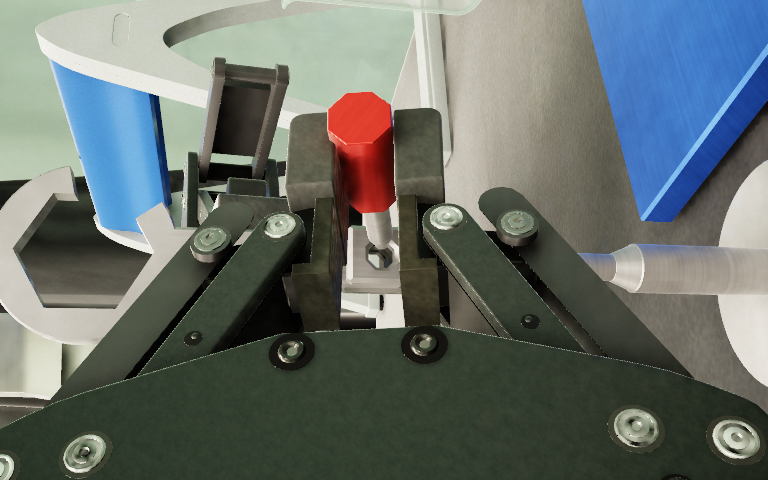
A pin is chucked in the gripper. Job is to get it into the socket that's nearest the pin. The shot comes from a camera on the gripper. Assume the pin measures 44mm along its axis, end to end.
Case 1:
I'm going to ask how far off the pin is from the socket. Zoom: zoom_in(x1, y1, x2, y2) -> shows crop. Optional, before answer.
zoom_in(320, 150, 450, 280)
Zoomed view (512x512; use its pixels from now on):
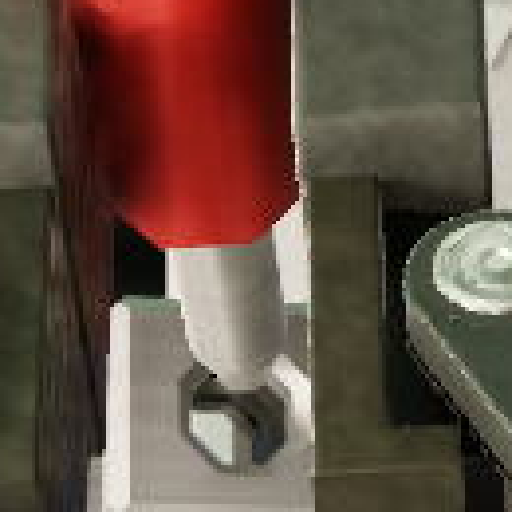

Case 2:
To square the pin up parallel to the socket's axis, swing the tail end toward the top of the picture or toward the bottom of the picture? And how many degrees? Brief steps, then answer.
Leading end at [244, 370]
30 mm back along its center line: [187, 55]
If it were straight, that would be at [382, 205]
The difference has a component of 152.5 px toward the top of the picture
At about 22.29 px/mm, that's 152.5 / 22.29 = 6.8 mm
Its tail end leans asin(6.8 / 30) = 13° that way, so its leading end points toward the bottom of the picture
Final answer: 13° down

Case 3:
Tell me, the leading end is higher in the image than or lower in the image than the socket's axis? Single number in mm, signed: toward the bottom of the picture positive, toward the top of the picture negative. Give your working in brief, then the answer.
Leading end at [244, 370], socket at [245, 408]
Gap along the axis ≈ 2.4 mm
Pushed straight in, it lands at [236, 380]
Its miss has a component of 27.5 px toward the top of the picture
Scale that way ≈ 18.83 px/mm
Offset = 27.5 / 18.83 = 1.5 mm
Final answer: -1.5

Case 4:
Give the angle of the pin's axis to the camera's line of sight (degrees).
27

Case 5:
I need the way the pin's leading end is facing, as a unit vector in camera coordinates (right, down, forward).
[0.08, 0.46, 0.89]
